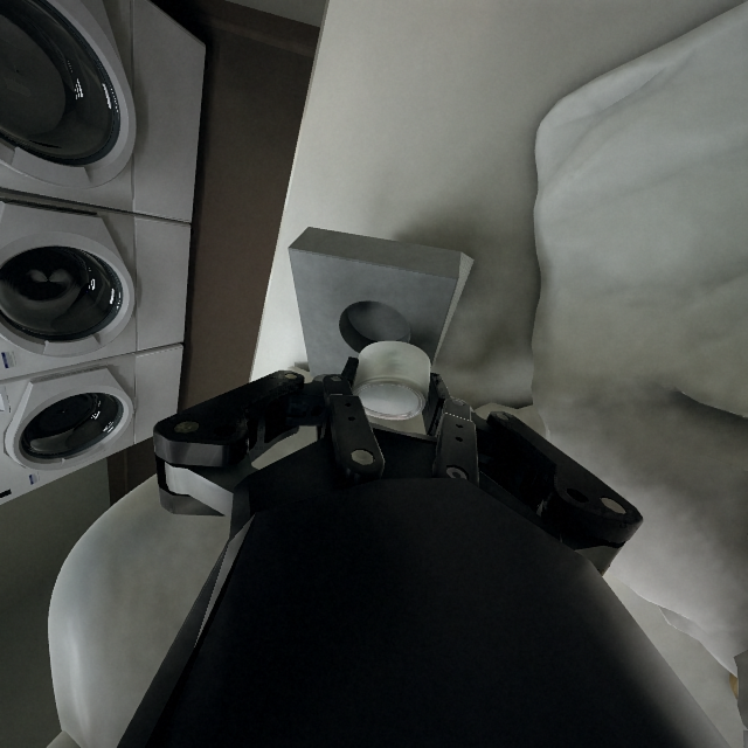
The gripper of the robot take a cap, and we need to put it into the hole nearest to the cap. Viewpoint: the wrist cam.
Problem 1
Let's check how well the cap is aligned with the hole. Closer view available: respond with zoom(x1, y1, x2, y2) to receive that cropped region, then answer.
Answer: zoom(320, 260, 550, 490)
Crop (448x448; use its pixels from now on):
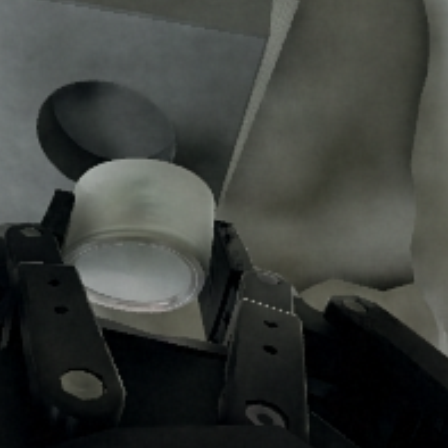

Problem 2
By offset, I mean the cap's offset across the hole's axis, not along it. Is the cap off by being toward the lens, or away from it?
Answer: Away from the lens, 8 mm.

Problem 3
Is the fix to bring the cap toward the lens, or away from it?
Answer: Toward the lens, 8 mm.

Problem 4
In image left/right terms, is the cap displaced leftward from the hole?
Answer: No

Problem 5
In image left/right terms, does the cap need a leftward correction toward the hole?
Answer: Yes

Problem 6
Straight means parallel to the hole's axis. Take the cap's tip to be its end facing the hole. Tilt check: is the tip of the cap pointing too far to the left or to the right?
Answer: left

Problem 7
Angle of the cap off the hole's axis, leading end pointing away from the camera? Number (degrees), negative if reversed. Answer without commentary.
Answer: -3

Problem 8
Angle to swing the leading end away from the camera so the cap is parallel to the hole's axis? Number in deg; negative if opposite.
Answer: +3
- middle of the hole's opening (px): (105, 142)
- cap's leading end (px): (143, 206)
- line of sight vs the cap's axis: 51°
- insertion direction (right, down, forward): [0.24, -0.73, 0.64]
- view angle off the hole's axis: 42°
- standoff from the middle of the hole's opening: 1.4 cm
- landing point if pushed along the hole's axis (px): (151, 176)
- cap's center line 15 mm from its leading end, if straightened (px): (133, 242)
